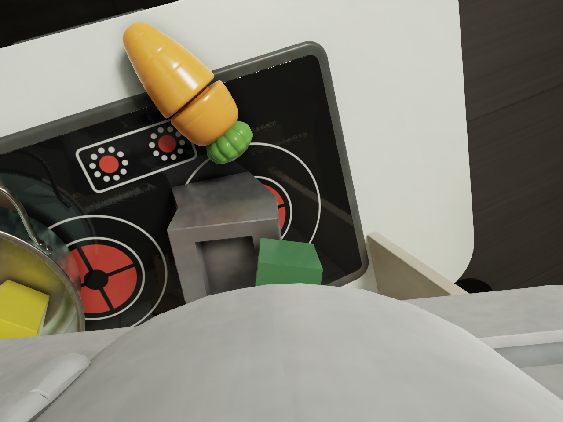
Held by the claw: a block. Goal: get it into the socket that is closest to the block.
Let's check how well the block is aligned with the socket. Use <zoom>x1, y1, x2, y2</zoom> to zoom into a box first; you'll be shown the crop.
<zoom>90, 100, 410, 420</zoom>
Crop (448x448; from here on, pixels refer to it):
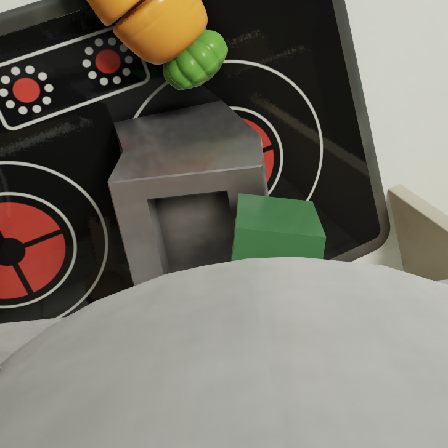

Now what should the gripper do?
Tilt the block's back end 13° to the far side, pivoting on its leading end. Turn it 14° counterclockwise, as seen from its back end. Move the block 26.9 mm left and 6.2 mm to the far side. Then slide it straight in.

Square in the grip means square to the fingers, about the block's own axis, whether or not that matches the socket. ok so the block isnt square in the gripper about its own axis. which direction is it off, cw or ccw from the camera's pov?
cw

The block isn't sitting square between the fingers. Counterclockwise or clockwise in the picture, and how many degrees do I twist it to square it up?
Counterclockwise, 12°

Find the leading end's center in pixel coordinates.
(269, 247)

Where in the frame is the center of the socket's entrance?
(195, 242)

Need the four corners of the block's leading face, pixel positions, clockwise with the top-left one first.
(238, 193), (312, 201), (298, 298), (227, 291)

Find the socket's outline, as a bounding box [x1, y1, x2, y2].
[146, 190, 241, 289]

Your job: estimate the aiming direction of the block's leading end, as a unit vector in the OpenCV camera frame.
[-0.03, -0.20, 0.98]

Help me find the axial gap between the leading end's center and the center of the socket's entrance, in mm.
10.4

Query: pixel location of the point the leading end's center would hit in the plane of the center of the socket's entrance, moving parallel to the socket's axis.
(268, 231)

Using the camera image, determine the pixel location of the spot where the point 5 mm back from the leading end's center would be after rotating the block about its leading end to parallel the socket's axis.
(269, 255)
